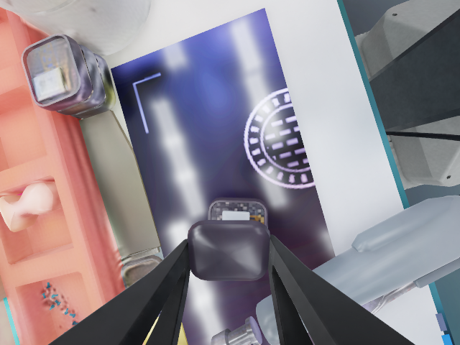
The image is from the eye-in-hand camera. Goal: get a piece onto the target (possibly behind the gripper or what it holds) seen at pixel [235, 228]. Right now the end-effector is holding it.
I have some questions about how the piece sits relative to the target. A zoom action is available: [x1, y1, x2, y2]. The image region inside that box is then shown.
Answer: [160, 180, 290, 310]
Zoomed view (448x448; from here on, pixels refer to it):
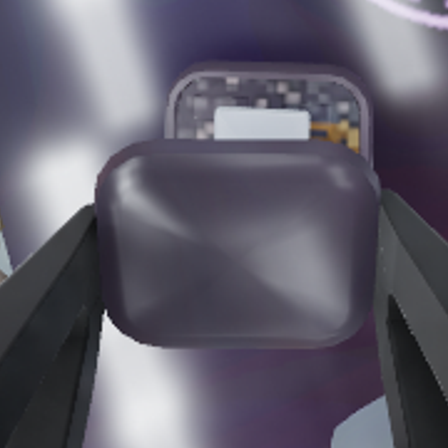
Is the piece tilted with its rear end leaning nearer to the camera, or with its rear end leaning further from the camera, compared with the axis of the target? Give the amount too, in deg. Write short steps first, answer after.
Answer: Leading end at x=237, y=241
10 mm back along its center line: x=236, y=287
If it were straight, that would be at x=228, y=271
The difference has a component of 14.3 px further from the camera
At about 6.98 px/mm, that's 14.3 / 6.98 = 2.0 mm
Its rear end leans asin(2.0 / 10) = 12° that way, so its leading end points nearer to the camera
Answer: Further, 12°
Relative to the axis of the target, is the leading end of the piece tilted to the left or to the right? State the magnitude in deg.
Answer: Left, 10°
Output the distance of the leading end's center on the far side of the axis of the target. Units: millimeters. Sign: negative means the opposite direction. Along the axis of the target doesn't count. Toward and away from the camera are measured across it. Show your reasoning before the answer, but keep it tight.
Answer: Leading end at x=237, y=241, target at x=260, y=167
Gap along the axis ≈ 38.7 mm
Pushed straight on, it lands at x=260, y=165
Its miss has a component of 2.1 px nearer to the camera
Scale that way ≈ 4.68 px/mm
Offset = 2.1 / 4.68 = 0.4 mm
Answer: -0.4
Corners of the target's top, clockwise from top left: x=213, y=107, x=310, y=113, x=306, y=228, x=210, y=221
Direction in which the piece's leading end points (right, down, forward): [0.01, -0.27, 0.96]
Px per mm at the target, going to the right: 4.8
